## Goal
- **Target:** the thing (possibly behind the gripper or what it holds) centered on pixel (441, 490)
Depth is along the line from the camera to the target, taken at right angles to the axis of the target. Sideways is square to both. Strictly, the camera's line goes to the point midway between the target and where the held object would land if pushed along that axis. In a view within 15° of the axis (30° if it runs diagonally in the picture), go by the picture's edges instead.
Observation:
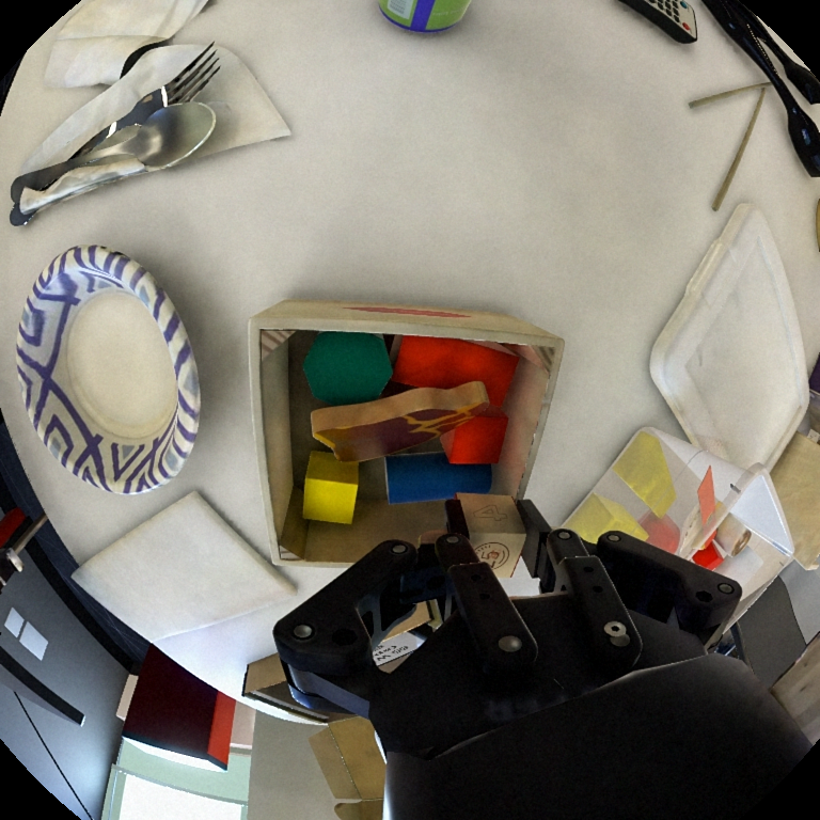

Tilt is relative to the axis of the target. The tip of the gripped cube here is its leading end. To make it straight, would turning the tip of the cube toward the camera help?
Yes
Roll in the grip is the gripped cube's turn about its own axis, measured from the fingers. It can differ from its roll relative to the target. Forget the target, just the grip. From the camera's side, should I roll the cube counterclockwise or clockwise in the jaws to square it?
counterclockwise
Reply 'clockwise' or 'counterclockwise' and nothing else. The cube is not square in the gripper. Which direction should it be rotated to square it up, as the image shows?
counterclockwise
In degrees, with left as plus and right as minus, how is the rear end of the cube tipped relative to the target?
+6°
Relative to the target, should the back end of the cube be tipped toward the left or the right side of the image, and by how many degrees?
Toward the right side, 6 degrees
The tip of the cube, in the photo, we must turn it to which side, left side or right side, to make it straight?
left
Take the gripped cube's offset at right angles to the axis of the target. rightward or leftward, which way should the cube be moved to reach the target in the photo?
leftward
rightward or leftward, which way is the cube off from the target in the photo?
rightward
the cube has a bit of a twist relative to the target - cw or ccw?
cw
